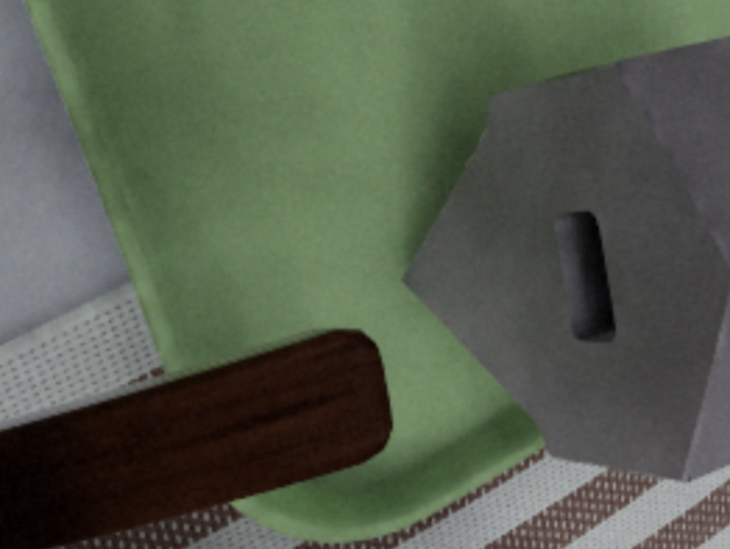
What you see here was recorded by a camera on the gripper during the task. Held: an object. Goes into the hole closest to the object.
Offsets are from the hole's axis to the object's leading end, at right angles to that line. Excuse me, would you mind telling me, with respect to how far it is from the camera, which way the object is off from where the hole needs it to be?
Too near the camera

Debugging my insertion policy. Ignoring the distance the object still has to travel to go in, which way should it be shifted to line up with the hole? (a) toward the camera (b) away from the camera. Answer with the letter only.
b

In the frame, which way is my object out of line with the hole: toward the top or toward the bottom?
bottom

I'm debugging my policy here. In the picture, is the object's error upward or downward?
Downward

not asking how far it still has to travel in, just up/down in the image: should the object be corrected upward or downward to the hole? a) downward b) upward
b
